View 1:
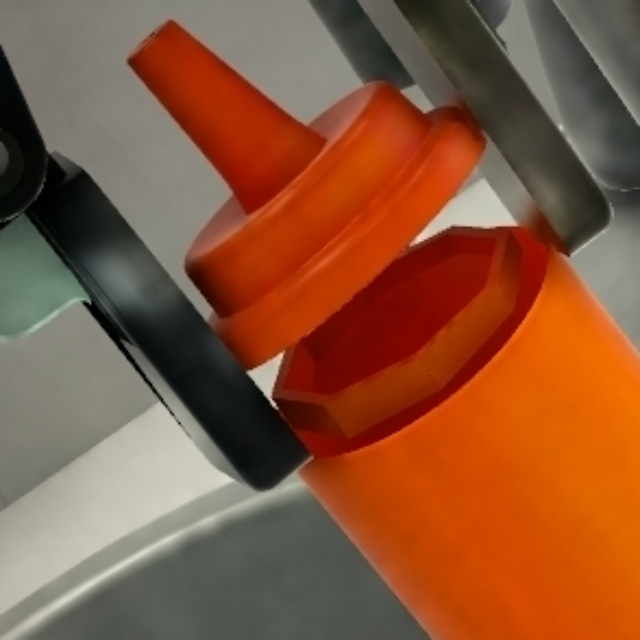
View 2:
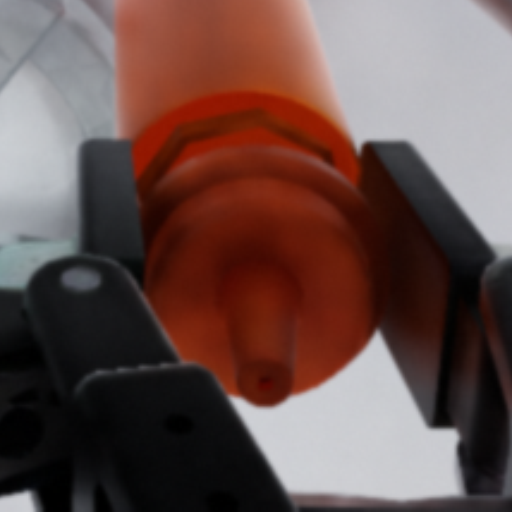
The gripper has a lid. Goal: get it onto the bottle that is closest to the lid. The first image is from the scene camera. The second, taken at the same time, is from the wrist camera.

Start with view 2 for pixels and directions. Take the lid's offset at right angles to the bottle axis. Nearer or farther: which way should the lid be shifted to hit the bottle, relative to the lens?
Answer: Nearer

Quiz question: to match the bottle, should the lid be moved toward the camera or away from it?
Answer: Toward it

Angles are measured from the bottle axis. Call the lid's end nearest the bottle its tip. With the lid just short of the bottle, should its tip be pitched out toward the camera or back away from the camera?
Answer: Out toward the camera

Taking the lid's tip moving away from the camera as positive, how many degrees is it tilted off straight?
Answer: 13°
